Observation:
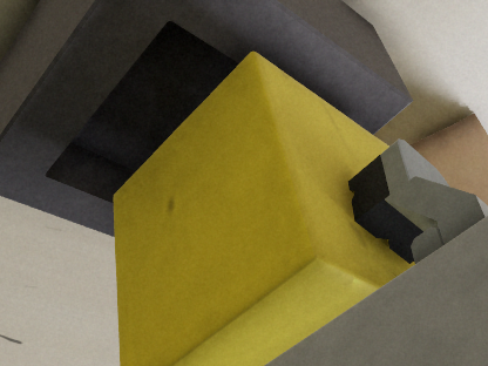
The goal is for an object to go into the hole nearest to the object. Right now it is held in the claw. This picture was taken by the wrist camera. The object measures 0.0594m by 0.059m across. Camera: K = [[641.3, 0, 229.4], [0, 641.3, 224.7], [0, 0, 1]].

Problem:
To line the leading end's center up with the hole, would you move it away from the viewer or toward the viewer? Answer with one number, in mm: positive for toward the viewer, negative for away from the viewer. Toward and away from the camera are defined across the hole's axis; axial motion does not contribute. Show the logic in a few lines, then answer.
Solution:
Leading end at (257, 173), hole at (192, 150)
Gap along the axis ≈ 9.5 mm
Pushed straight in, it lands at (251, 150)
Its miss has a component of 13.0 px away from the viewer
Scale that way ≈ 2.47 px/mm
Offset = 13.0 / 2.47 = 5.3 mm
Final answer: +5.3

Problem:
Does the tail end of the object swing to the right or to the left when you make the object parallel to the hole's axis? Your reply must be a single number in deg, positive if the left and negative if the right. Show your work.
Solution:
Leading end at (257, 173)
50 mm back along its center line: (295, 320)
If it were straight, that would be at (297, 322)
The difference has a component of 2.1 px to the left
At about 4.25 px/mm, that's 2.1 / 4.25 = 0.5 mm
Its tail end leans asin(0.5 / 50) = 1° that way, so its leading end points to the right
Final answer: -1

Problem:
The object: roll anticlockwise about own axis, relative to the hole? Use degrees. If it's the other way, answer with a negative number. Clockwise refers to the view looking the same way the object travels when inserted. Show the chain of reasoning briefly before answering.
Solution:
Across its leading end, its midline runs from (192, 231) to (333, 105)
Matched to the hole, that would run from (194, 231) to (332, 104)
So it's rolled about 1° clockwise
Final answer: -1

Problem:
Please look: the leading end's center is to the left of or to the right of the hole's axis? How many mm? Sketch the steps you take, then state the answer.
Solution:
Leading end at (257, 173), hole at (192, 150)
Gap along the axis ≈ 9.5 mm
Pushed straight in, it lands at (251, 150)
Its miss has a component of 57.5 px to the right
Scale that way ≈ 3.43 px/mm
Offset = 57.5 / 3.43 = 16.8 mm
Final answer: 16.8 mm right

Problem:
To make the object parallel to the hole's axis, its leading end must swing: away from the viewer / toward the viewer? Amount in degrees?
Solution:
1° toward

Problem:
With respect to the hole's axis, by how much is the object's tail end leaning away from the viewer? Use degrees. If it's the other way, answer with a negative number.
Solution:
-1
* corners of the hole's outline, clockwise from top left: (169, 19), (338, 125), (208, 241), (43, 175)
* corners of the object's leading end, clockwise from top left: (252, 47), (400, 152), (261, 261), (111, 194)
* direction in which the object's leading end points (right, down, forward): [-0.15, -0.75, 0.65]
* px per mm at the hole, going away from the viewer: 2.5
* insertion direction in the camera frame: [-0.16, -0.76, 0.63]
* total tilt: 1°
